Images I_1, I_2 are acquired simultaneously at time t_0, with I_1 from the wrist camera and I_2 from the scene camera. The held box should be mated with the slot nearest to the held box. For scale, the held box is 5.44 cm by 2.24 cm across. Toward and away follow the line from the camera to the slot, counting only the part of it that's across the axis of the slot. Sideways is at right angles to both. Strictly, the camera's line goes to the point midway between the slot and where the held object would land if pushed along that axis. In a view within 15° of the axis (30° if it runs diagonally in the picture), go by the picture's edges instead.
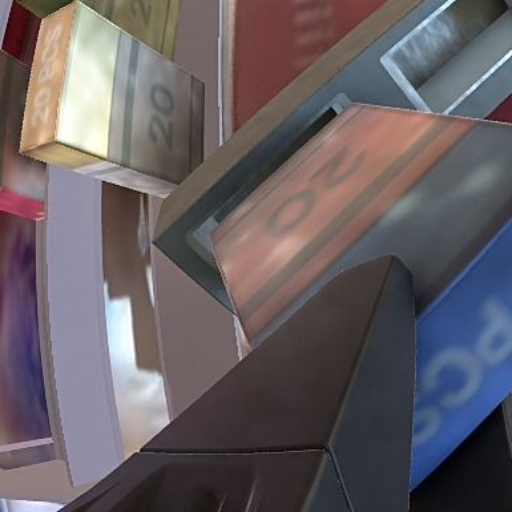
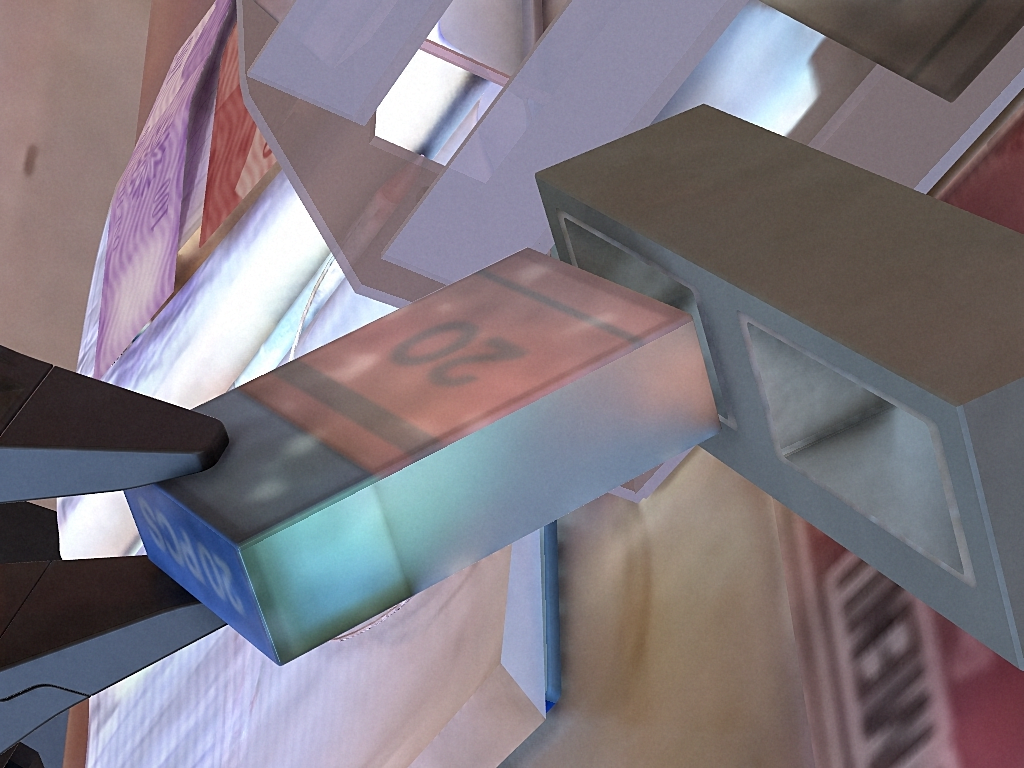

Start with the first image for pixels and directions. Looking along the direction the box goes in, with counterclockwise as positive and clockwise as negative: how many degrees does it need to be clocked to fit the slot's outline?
2°
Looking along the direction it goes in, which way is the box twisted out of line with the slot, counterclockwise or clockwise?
It's twisted 2° clockwise out of line.
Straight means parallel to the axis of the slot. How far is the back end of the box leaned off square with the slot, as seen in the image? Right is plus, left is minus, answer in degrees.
8°
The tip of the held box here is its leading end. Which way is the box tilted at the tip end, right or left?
Left
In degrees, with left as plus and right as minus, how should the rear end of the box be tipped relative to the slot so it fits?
+8°
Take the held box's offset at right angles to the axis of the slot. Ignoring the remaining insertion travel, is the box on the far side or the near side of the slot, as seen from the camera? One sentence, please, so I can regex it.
It is on the near side.
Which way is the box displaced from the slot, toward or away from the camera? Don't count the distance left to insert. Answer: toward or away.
toward
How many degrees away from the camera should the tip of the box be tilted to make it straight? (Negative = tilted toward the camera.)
-2°
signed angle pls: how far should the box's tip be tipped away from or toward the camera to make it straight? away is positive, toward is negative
-2°
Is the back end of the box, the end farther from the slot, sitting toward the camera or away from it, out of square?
Toward the camera
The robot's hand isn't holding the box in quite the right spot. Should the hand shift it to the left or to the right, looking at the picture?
It should shift it to the left.
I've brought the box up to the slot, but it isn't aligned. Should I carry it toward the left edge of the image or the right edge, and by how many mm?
The left edge, 4 mm
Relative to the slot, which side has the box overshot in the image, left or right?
Right
